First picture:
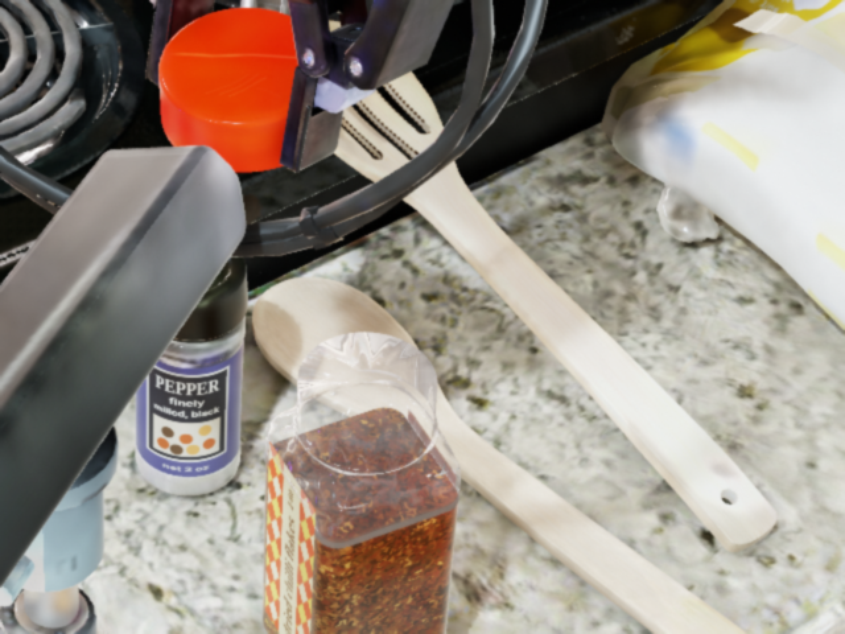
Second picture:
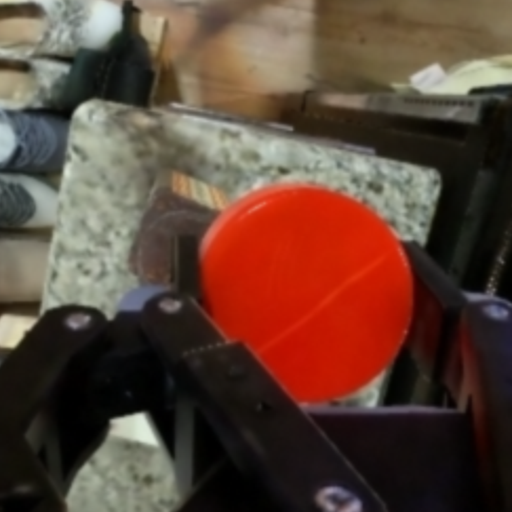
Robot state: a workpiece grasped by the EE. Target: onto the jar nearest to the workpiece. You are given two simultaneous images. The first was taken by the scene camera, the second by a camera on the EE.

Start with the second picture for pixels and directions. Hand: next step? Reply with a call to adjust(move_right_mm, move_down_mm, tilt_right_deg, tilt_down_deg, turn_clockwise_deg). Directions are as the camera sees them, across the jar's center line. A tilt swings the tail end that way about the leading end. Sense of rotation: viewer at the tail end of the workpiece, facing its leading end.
adjust(-29.6, 36.0, 0, 6, 0)
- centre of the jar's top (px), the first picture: (367, 380)
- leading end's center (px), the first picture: (247, 113)
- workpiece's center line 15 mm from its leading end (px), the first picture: (245, 79)
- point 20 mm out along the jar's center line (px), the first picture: (371, 340)
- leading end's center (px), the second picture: (289, 280)
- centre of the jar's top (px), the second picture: (185, 269)
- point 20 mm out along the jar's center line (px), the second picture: (185, 281)
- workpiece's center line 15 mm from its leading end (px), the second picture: (300, 292)
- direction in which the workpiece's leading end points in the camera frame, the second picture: [0.00, -0.07, 1.00]
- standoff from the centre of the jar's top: 0.127 m
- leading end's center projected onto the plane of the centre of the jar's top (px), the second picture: (244, 200)
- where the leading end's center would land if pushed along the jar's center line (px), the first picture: (238, 391)
